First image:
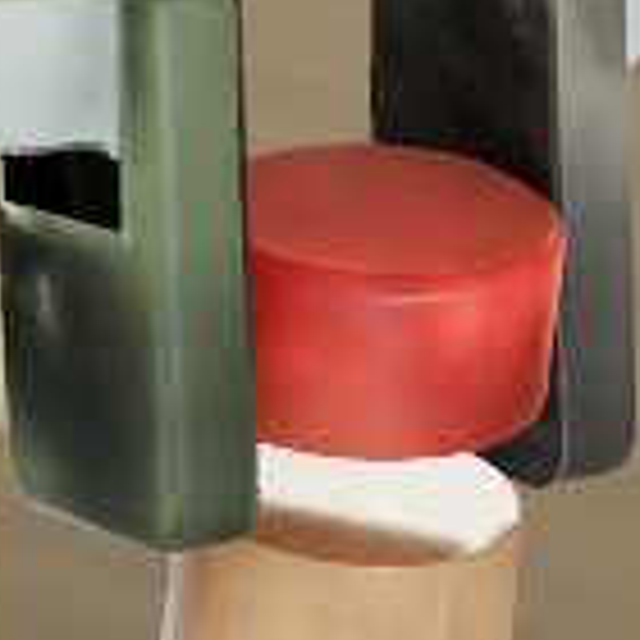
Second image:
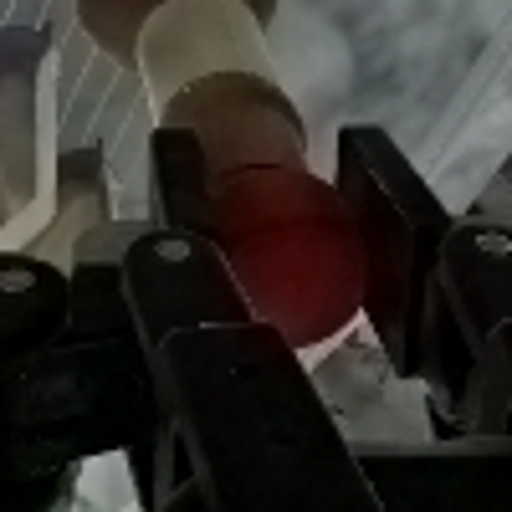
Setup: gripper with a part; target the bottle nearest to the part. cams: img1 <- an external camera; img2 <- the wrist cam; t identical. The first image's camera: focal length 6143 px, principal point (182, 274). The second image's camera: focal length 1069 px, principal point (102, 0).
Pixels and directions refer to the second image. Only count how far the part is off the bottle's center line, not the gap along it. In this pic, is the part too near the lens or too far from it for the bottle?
Too near
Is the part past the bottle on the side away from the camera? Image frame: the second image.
No
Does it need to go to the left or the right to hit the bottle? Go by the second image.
left
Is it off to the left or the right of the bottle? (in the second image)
right
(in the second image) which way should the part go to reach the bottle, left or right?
left
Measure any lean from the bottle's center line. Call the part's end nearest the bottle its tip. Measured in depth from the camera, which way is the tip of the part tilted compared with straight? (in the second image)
Away from the camera
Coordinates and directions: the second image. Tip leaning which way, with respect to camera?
Away from the camera.
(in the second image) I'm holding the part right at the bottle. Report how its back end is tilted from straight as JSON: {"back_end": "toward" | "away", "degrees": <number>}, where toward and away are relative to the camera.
{"back_end": "toward", "degrees": 2}
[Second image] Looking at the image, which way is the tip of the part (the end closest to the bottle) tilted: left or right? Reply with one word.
right
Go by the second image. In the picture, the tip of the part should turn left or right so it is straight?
left
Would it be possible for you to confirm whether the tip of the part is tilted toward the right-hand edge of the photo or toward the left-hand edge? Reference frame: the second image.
It is tilted toward the right-hand edge.
